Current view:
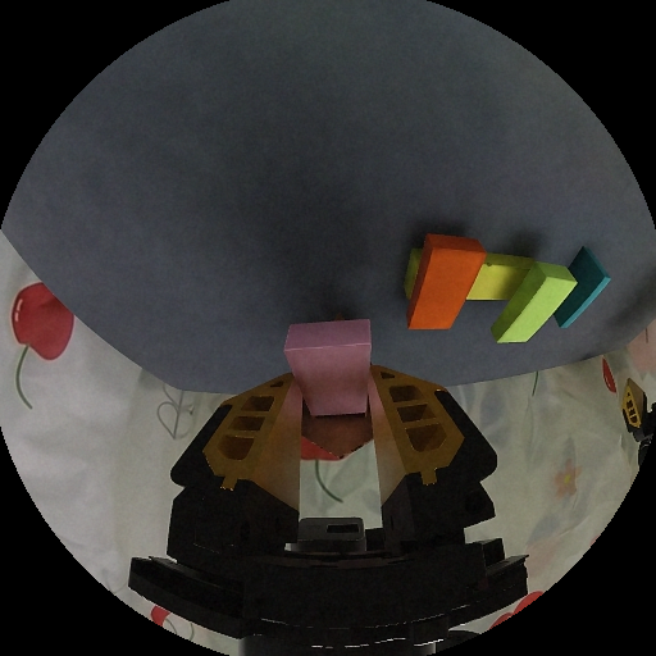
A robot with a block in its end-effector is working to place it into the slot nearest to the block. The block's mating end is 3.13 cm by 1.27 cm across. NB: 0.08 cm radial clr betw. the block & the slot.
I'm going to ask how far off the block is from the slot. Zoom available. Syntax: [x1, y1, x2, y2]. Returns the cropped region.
[280, 280, 440, 440]
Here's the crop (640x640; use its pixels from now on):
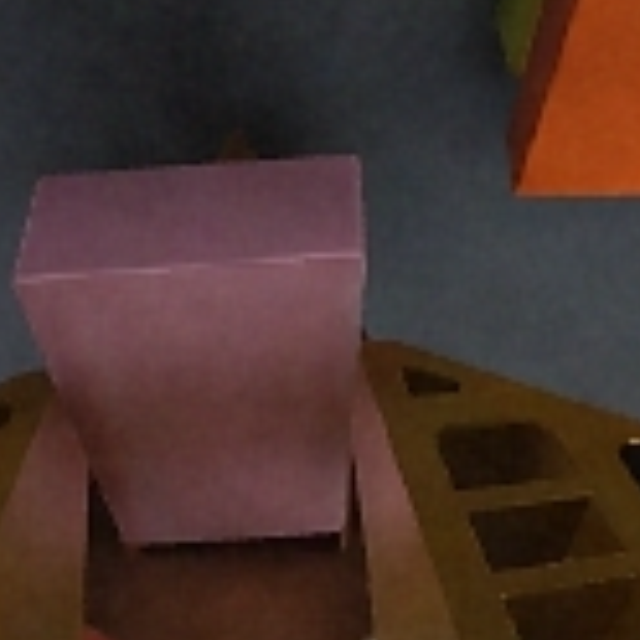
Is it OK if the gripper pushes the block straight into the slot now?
No. Swing the block's back end 10.0° down in the image, pivoting on its leading end. Roll it 2.2° clockwise, as seen from its back end. Then push it straight in.
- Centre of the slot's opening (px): (237, 507)
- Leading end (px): (235, 503)
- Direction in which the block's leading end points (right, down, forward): [0.10, 0.68, 0.73]
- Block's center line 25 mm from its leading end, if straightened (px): (226, 452)
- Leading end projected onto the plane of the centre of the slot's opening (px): (235, 506)
